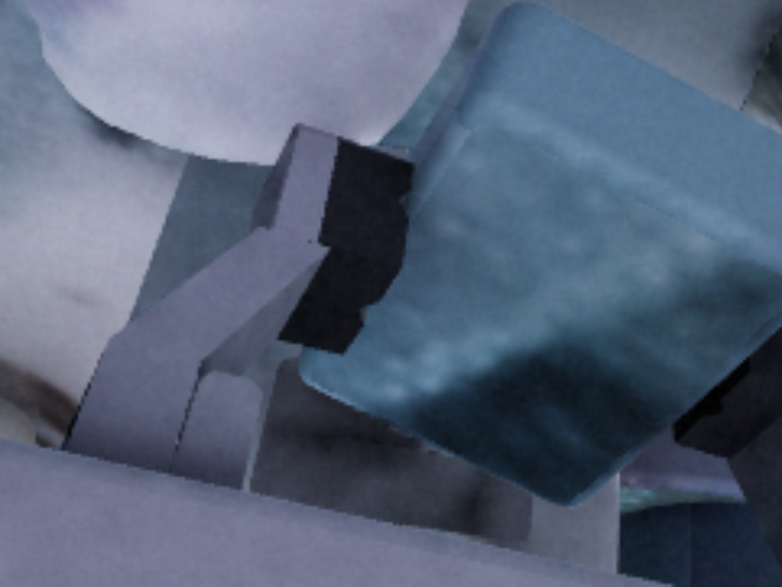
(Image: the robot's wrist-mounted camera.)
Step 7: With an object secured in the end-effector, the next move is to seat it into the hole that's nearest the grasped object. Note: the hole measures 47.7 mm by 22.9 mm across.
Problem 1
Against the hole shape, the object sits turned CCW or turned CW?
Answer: CW

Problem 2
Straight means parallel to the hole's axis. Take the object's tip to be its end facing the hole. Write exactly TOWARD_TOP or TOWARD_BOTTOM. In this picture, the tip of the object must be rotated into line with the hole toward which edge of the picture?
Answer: TOWARD_TOP

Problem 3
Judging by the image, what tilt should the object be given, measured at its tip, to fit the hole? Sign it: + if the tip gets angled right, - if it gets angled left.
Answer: 7°

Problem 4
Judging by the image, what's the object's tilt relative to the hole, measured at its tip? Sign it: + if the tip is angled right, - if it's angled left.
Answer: -7°

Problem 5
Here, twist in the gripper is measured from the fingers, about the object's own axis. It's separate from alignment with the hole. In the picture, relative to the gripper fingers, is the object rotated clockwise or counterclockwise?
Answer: It's rotated clockwise.
